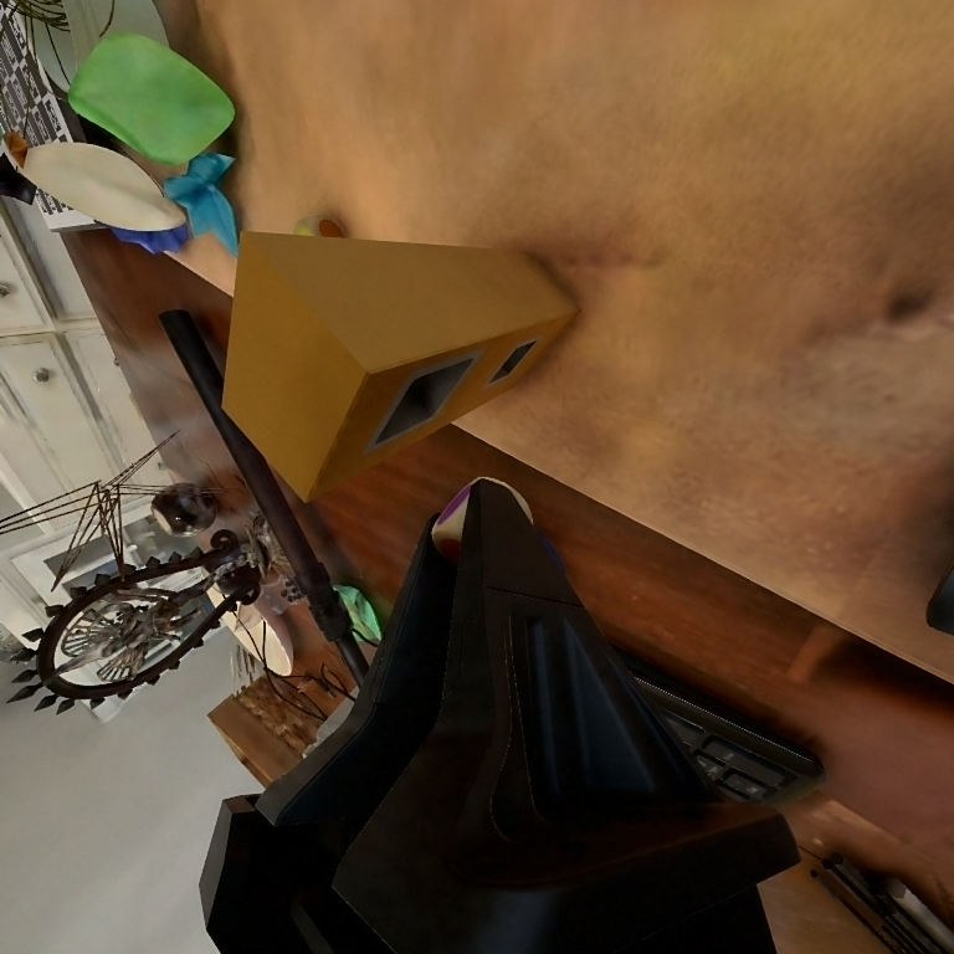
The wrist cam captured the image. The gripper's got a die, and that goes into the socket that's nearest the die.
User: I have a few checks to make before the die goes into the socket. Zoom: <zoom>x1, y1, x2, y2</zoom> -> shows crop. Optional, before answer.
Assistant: <zoom>240, 310, 510, 580</zoom>
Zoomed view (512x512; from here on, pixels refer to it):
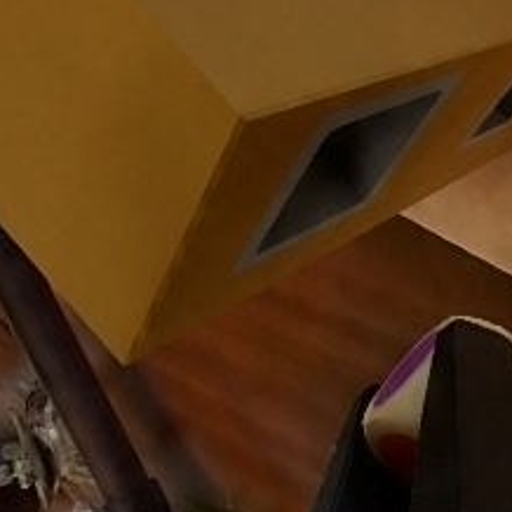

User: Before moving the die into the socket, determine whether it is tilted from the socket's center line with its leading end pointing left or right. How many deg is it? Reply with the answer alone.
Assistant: 6° left

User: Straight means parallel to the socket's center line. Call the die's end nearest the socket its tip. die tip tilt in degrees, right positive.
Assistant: -6

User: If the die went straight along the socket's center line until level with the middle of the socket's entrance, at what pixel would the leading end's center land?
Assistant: (290, 235)

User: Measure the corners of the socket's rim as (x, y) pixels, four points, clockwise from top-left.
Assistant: (328, 130), (446, 88), (364, 200), (251, 257)

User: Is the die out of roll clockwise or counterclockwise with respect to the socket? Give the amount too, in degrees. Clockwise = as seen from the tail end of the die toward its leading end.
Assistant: 14° counterclockwise

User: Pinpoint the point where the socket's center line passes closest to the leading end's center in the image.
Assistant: (471, 307)

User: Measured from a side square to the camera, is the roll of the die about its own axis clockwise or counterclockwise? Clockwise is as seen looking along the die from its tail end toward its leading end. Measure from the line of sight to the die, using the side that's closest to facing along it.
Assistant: Clockwise

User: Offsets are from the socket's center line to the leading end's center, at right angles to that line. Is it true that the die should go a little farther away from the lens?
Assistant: No

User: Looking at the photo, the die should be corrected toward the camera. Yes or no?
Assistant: Yes

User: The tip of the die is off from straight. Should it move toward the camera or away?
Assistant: away

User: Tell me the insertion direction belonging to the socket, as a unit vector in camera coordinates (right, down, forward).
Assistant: [-0.67, -0.74, 0.04]

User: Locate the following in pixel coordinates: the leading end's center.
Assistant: (406, 367)

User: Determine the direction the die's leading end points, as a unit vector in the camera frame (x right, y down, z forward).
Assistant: [-0.74, -0.66, -0.14]

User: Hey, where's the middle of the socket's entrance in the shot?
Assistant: (350, 172)

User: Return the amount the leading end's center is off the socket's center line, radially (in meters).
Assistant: 0.0136
